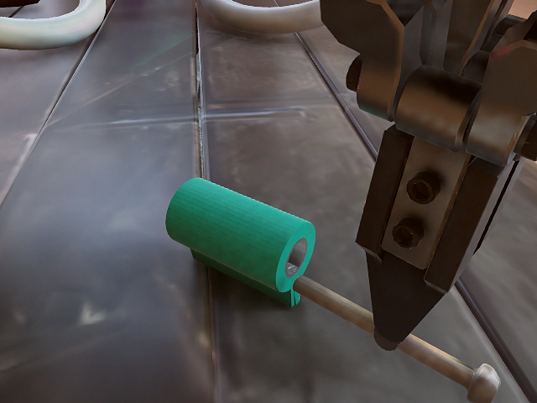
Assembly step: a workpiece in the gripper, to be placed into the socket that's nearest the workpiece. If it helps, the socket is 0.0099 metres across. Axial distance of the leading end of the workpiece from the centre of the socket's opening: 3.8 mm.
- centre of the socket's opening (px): x=296, y=257
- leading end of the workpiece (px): x=296, y=282
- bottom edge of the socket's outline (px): x=289, y=273
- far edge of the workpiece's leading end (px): x=299, y=283
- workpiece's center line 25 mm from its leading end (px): x=379, y=327
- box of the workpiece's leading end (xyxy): [291, 274, 301, 290]
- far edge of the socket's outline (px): x=302, y=260
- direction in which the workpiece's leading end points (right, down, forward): [-0.81, -0.39, 0.45]
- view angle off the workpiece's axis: 70 degrees
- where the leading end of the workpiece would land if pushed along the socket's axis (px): x=285, y=276
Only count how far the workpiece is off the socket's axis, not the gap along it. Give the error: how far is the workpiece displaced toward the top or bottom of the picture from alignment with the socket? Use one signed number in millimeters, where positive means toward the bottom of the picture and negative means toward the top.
+6.1 mm
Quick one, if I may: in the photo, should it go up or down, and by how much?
Up, 6.1 mm
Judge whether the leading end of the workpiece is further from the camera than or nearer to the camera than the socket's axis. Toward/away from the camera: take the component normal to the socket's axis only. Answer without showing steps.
nearer
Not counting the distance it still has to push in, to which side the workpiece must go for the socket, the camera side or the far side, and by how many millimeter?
To the far side, 1.8 mm.
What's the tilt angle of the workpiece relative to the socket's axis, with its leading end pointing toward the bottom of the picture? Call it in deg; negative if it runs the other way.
-3
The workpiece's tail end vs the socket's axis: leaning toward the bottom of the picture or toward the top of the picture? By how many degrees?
down, 3 degrees
